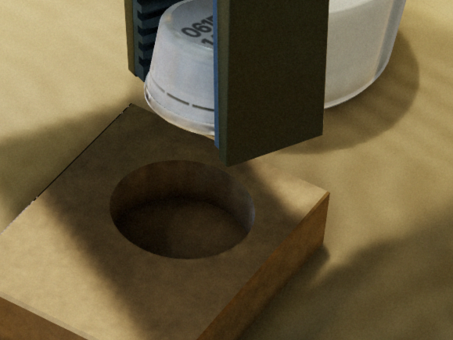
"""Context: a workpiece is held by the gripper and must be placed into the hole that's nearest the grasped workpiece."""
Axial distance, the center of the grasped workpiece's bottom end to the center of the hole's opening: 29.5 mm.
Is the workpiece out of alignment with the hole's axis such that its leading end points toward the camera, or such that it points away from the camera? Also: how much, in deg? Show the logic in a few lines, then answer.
If it were straight, the workpiece would be seen about 50° from end-on
It's seen about 61° from end-on
Its rear end leans 61 - 50 = 11° away from the camera, so its leading end points toward the camera
Answer: toward, 11°
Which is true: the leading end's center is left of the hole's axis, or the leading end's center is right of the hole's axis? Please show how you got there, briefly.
Leading end at (215, 103), hole at (182, 208)
Gap along the axis ≈ 29.5 mm
Pushed straight in, it lands at (206, 201)
Its miss has a component of 23.2 px right
Scale that way ≈ 4.43 px/mm
Offset = 23.2 / 4.43 = 5.2 mm
Answer: right
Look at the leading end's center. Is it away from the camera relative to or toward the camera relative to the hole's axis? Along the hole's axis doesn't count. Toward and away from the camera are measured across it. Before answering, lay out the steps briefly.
Leading end at (215, 103), hole at (182, 208)
Gap along the axis ≈ 29.5 mm
Pushed straight in, it lands at (206, 201)
Its miss has a component of 9.0 px away from the camera
Scale that way ≈ 2.99 px/mm
Offset = 9.0 / 2.99 = 3.0 mm
Answer: away
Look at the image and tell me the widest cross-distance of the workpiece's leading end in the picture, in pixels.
146 px
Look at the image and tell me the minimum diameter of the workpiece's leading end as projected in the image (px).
69 px
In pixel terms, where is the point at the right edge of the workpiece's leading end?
(288, 113)
